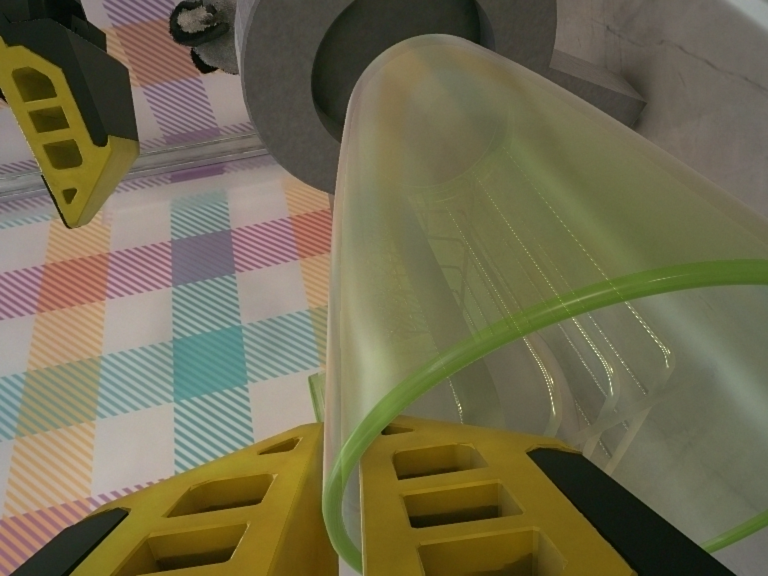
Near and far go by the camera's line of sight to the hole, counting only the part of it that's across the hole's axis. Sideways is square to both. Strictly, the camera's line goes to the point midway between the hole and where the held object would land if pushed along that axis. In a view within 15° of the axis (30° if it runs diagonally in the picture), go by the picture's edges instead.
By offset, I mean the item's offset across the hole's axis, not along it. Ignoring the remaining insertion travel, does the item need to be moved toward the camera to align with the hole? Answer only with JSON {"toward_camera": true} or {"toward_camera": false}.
{"toward_camera": true}

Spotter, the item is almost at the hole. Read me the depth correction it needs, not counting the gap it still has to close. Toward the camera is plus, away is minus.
+13.1 mm

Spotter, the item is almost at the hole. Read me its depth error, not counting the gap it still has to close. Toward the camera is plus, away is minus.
-13.1 mm

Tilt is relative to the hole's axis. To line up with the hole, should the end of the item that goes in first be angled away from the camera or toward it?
toward

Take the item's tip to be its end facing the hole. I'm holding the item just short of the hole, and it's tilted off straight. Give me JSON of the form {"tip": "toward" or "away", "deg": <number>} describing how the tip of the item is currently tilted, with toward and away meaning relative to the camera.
{"tip": "away", "deg": 14}

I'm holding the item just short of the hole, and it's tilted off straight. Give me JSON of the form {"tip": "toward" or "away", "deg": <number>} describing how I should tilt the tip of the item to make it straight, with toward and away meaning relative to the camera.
{"tip": "toward", "deg": 14}
